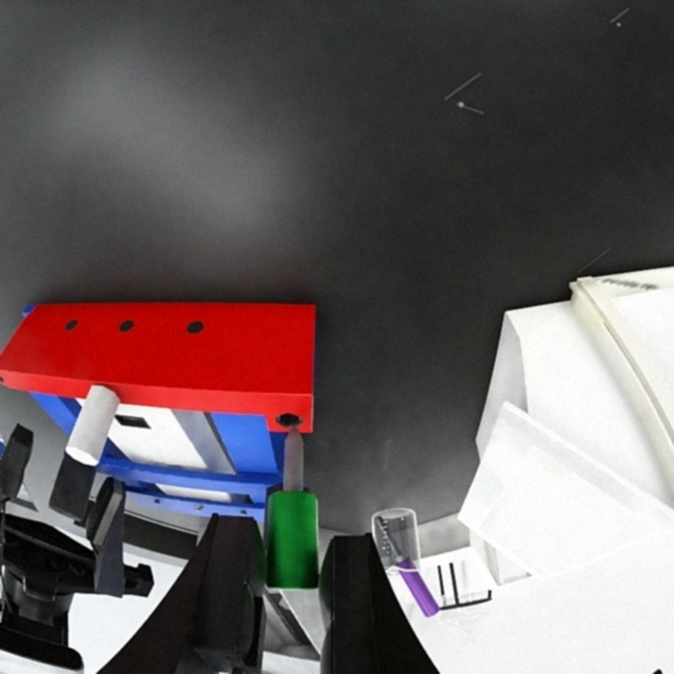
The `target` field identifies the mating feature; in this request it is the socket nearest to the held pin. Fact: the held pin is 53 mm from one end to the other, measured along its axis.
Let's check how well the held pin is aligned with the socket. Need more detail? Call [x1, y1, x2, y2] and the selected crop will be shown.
[230, 400, 350, 520]
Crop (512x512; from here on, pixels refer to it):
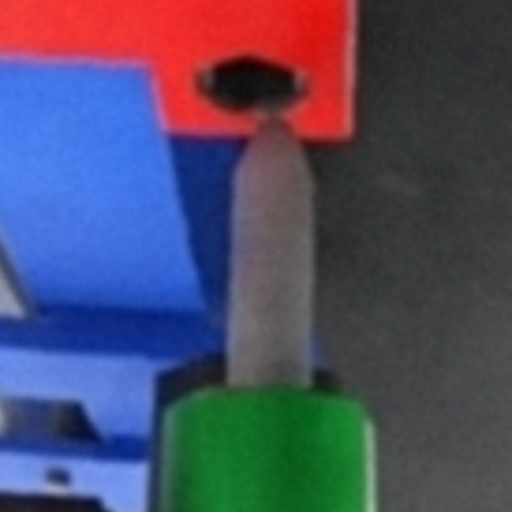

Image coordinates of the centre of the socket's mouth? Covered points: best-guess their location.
(251, 88)

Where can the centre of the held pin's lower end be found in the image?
(275, 122)

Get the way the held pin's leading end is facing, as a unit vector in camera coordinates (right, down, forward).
[-0.04, -0.72, 0.69]

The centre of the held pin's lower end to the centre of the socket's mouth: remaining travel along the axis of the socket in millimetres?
3.1 mm

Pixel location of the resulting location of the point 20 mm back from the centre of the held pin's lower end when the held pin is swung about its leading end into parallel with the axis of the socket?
(263, 357)

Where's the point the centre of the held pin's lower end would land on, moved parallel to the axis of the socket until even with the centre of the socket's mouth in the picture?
(276, 89)

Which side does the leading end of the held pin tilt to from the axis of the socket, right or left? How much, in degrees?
left, 1 degree

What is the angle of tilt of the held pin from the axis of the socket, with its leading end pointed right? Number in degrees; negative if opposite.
-1

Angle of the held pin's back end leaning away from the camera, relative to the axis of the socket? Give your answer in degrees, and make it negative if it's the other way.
1

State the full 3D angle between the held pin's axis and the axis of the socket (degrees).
2 degrees
